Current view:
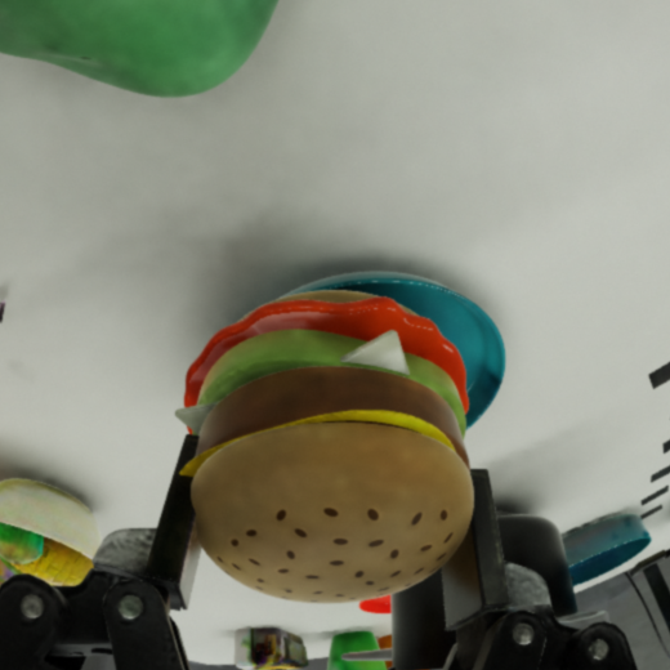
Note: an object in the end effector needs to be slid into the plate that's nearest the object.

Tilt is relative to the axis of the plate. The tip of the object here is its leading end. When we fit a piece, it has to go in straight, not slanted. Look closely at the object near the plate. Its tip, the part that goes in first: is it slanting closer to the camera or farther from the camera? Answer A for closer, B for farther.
B
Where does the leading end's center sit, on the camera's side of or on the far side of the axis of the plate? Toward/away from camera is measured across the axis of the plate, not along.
Camera's side
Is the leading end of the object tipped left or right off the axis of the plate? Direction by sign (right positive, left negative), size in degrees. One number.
2
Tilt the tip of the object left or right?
Left
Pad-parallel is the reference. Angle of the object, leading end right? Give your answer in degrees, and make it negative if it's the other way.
-3
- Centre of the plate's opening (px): (364, 399)
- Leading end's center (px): (329, 383)
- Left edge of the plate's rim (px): (223, 415)
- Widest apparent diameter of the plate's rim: 285 px
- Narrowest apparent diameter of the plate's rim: 182 px
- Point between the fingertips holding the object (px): (334, 461)
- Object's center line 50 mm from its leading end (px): (336, 537)
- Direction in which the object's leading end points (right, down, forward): [-0.01, -0.53, 0.85]
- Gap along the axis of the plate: 7.4 mm
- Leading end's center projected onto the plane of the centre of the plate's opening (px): (328, 365)
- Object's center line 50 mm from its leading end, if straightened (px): (346, 542)
